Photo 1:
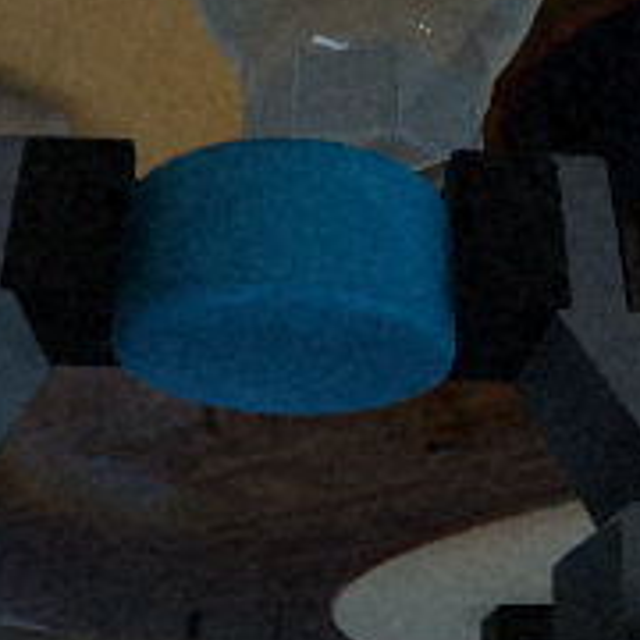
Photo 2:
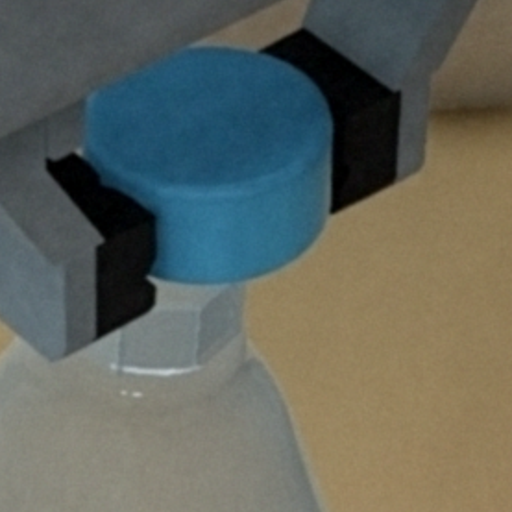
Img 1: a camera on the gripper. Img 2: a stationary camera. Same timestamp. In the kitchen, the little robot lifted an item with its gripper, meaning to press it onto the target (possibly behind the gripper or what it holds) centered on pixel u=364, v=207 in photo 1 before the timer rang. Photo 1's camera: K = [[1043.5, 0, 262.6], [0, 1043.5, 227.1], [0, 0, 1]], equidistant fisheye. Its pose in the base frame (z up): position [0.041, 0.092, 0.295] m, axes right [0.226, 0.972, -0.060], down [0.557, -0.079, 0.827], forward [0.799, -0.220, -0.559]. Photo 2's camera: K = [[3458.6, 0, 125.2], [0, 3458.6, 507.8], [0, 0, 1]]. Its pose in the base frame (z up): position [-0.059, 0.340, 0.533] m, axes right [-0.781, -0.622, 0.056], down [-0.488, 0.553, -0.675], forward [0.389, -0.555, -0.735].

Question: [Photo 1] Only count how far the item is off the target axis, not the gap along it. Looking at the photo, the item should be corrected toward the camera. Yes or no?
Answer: No
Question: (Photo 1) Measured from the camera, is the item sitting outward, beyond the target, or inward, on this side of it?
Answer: Inward
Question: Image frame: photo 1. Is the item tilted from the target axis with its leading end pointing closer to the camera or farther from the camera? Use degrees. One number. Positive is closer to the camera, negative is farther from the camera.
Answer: 7
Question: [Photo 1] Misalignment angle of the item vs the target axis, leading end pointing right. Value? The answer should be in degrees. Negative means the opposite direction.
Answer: 0
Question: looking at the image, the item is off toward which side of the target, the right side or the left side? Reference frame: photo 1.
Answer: the left side
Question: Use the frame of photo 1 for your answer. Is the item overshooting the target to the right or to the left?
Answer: left
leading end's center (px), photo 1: [288, 219]
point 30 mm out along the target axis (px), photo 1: [360, 498]
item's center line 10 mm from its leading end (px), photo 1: [284, 315]
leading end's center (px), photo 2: [206, 211]
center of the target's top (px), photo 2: [149, 244]
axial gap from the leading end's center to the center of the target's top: 3.2 mm
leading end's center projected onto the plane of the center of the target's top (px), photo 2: [204, 230]
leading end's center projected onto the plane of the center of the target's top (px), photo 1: [290, 191]
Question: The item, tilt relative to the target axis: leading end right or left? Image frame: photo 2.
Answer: right
